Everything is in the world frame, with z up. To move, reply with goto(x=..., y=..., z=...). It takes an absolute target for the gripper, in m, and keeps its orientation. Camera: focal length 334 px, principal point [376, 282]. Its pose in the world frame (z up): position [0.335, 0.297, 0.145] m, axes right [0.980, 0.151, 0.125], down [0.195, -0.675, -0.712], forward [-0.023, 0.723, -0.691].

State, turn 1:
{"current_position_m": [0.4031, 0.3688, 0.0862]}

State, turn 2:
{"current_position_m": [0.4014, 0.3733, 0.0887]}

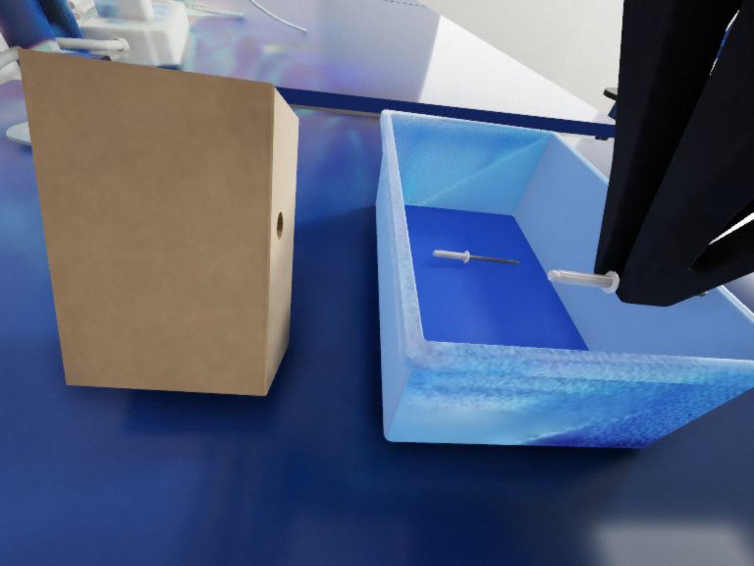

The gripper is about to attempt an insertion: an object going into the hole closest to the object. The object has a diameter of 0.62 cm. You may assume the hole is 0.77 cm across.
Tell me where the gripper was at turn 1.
[0.4031, 0.3688, 0.0862]
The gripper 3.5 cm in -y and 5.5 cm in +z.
goto(x=0.4014, y=0.3383, z=0.1437)
